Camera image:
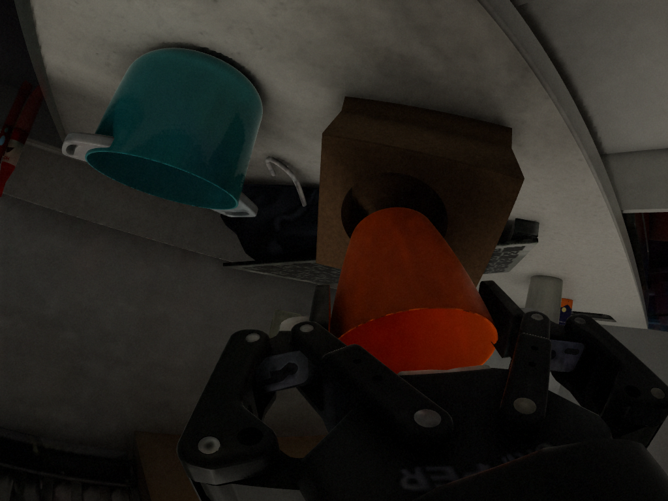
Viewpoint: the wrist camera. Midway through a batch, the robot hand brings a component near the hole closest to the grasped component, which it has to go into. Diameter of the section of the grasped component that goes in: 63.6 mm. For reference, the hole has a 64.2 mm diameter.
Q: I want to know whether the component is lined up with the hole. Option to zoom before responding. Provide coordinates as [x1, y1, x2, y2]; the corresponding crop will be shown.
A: [200, 120, 530, 450]
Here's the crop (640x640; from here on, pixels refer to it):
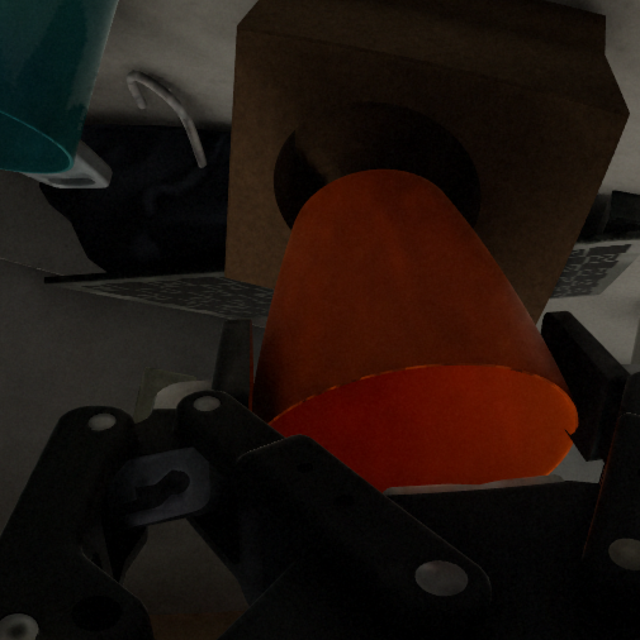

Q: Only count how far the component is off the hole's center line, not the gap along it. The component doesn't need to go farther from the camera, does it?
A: No, it doesn't.

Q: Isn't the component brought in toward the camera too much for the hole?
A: No
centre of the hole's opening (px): [375, 196]
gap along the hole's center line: 7.0 mm
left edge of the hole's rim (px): [273, 173]

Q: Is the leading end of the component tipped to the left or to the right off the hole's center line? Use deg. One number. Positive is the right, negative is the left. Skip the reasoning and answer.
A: -16

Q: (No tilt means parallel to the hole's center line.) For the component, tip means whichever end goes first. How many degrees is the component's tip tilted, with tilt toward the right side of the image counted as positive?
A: -16°
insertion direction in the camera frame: [0.26, -0.63, 0.73]

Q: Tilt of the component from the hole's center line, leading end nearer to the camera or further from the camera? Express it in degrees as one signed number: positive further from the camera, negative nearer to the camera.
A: -1

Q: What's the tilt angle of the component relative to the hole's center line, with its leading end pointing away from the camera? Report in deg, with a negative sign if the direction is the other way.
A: -1
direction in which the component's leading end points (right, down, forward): [0.00, -0.68, 0.73]
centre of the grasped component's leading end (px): [374, 234]
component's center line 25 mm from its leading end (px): [385, 293]
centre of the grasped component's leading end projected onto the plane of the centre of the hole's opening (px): [377, 220]
